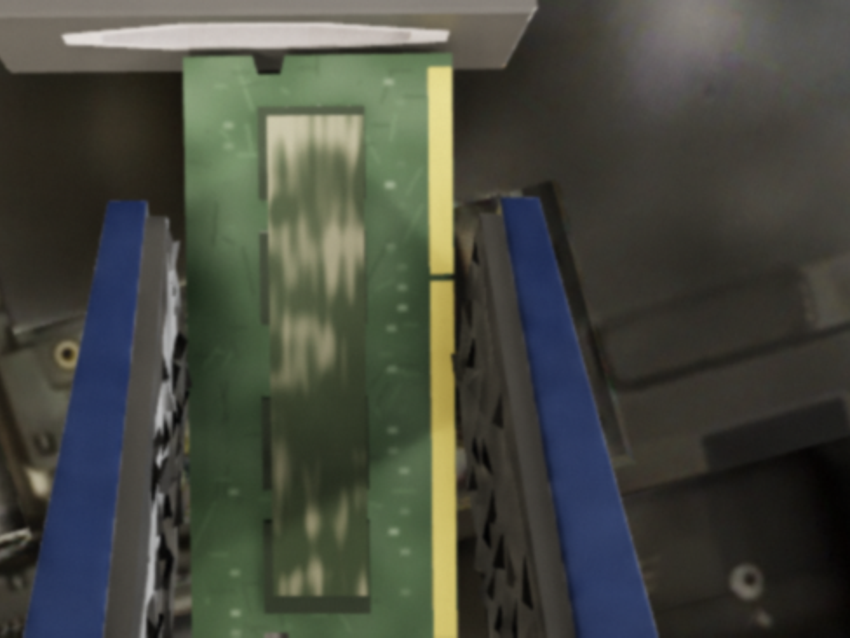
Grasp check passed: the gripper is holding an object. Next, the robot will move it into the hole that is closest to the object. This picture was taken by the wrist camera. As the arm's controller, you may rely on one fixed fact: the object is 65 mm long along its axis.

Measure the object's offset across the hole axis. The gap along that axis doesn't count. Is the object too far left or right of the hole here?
right
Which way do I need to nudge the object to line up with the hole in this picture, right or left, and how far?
Left, 6.6 mm
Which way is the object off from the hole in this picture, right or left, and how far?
Right, 6.6 mm
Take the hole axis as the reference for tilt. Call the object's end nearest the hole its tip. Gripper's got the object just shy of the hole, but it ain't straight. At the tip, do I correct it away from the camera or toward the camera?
Away
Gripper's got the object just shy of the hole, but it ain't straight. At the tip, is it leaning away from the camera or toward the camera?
Toward
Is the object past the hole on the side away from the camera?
Yes
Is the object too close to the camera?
No.
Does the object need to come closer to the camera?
Yes.
